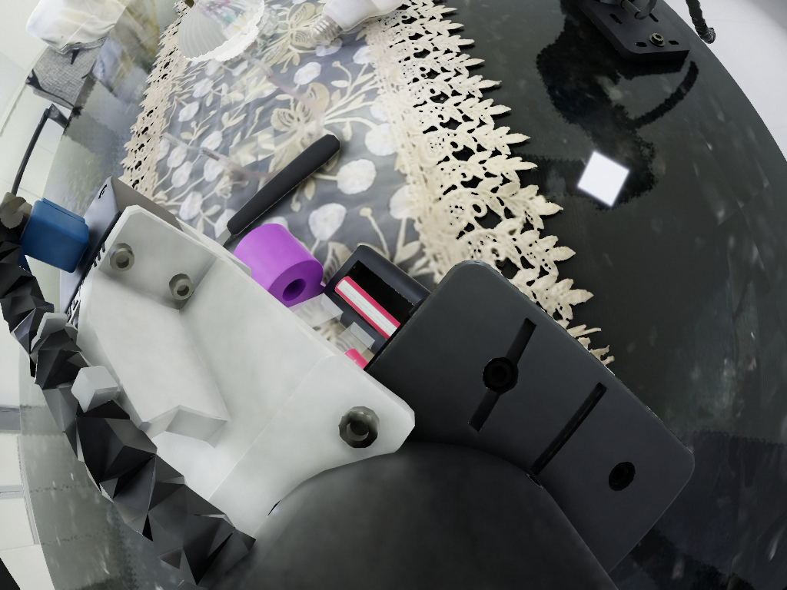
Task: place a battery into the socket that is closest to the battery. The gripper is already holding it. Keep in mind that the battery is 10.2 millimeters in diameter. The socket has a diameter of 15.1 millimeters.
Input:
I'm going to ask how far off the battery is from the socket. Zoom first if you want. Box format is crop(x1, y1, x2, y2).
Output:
crop(270, 250, 420, 400)
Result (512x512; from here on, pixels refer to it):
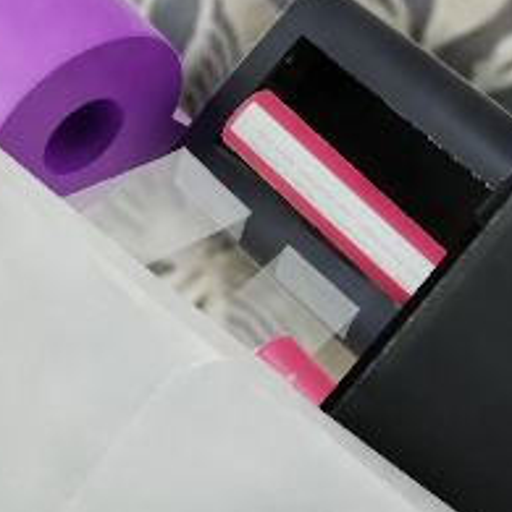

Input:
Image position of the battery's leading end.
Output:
(255, 355)

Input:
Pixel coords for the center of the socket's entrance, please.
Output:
(84, 136)

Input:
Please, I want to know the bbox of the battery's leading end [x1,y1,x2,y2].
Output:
[226, 327, 284, 381]

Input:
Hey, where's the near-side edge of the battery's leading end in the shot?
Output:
(246, 346)

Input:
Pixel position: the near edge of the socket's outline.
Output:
(66, 116)

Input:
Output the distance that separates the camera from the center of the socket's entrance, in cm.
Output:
19.5 cm

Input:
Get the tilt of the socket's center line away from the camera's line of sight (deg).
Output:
58.7°

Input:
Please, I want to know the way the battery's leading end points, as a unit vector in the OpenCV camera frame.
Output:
[-0.68, -0.65, 0.34]

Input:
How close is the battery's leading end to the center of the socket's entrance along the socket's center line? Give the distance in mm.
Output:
47.0 mm

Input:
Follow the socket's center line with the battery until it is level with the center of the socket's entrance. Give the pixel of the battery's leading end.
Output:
(52, 130)

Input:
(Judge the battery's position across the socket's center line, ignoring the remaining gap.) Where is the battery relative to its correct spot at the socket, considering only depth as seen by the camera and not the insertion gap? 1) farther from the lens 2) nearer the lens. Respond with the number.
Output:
2

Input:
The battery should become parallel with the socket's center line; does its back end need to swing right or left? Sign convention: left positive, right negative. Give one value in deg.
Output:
-0.4

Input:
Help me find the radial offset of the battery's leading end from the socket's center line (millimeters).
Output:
7.9 mm
